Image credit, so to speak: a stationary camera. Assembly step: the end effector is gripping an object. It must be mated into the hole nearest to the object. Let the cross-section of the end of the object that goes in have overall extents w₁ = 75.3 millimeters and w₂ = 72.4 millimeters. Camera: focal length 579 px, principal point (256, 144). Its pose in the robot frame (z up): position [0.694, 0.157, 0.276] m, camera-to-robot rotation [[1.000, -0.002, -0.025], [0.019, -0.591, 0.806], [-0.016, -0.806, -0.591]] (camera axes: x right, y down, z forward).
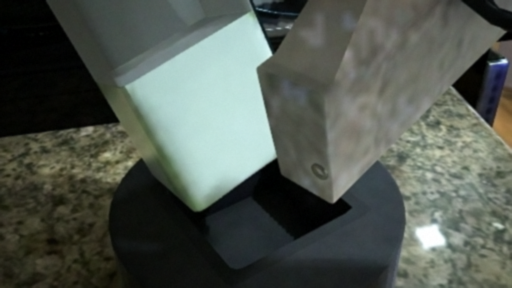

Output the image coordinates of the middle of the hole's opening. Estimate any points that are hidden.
(256, 198)
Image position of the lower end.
(226, 157)
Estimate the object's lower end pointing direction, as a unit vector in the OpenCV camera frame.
[0.40, 0.80, 0.44]
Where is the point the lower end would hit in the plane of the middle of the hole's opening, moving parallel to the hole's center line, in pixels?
(228, 186)
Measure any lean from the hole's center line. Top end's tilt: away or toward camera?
away
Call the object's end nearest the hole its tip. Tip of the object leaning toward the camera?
Yes
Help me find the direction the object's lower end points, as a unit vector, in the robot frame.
[0.39, -0.12, -0.91]
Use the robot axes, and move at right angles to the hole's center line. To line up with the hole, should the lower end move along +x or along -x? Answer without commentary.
+x
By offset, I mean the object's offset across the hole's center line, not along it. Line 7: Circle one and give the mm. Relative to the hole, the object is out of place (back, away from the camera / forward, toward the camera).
Back, away from the camera, 12.3 mm
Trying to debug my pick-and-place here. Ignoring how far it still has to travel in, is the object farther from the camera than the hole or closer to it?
Farther
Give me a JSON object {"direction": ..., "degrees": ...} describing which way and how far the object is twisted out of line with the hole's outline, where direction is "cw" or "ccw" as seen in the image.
{"direction": "cw", "degrees": 2}
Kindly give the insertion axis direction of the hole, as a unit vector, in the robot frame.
[0.00, 0.00, -1.00]
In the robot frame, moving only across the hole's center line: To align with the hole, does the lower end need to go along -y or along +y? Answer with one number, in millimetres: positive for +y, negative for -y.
-11.3
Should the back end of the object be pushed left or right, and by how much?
Right, 22°
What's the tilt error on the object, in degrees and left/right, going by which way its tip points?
22° right
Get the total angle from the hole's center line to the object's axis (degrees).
24°
